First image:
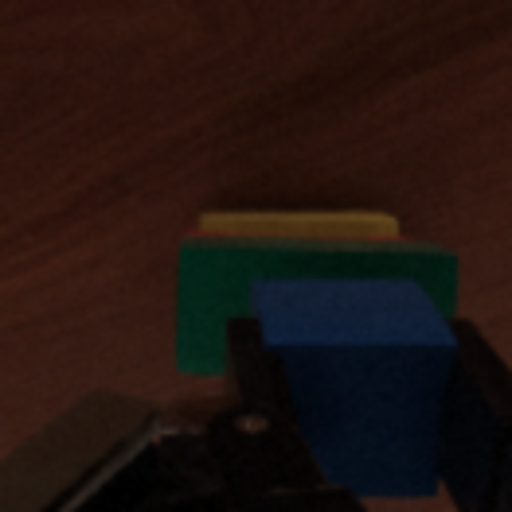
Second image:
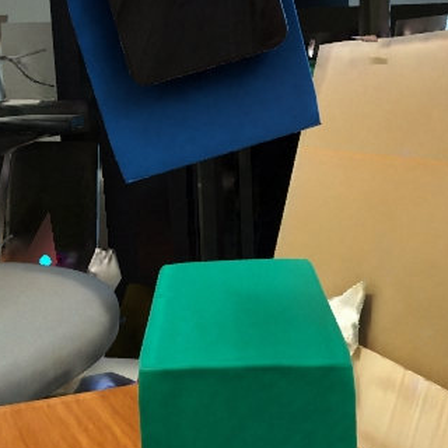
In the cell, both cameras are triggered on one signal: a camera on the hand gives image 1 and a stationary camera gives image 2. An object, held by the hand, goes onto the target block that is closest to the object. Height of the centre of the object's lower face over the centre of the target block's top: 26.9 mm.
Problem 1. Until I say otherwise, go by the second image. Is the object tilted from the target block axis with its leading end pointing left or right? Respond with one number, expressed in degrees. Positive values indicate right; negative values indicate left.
14
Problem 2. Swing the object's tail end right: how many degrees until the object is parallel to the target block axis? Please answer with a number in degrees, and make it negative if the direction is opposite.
14
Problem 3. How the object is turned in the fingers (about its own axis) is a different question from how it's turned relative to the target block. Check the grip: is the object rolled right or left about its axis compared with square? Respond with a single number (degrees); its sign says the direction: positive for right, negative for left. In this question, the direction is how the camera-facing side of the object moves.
0
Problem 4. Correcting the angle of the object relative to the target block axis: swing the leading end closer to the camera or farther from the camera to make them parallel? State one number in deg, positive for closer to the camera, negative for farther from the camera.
5
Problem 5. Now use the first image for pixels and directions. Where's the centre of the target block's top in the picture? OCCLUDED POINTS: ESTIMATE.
(313, 315)
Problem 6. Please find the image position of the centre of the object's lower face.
(327, 349)
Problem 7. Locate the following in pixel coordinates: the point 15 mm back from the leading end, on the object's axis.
(341, 385)
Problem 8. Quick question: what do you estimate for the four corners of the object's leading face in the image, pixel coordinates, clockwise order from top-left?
(250, 278), (416, 278), (399, 416), (243, 415)
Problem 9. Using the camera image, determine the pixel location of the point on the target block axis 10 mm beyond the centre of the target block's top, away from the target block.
(318, 323)
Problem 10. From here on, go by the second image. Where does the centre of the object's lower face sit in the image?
(218, 137)
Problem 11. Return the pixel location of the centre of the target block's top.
(238, 301)
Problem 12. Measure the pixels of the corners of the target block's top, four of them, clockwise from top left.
(160, 262), (310, 256), (360, 361), (133, 365)
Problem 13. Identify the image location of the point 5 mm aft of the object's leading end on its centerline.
(209, 106)
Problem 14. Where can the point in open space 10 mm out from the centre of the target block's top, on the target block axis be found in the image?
(236, 241)
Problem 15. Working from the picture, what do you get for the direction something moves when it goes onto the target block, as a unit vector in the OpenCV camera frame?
[0.08, 0.97, 0.23]
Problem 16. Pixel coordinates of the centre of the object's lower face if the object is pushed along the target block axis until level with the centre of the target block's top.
(225, 302)
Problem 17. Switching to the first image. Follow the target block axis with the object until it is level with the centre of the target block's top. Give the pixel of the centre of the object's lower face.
(314, 325)
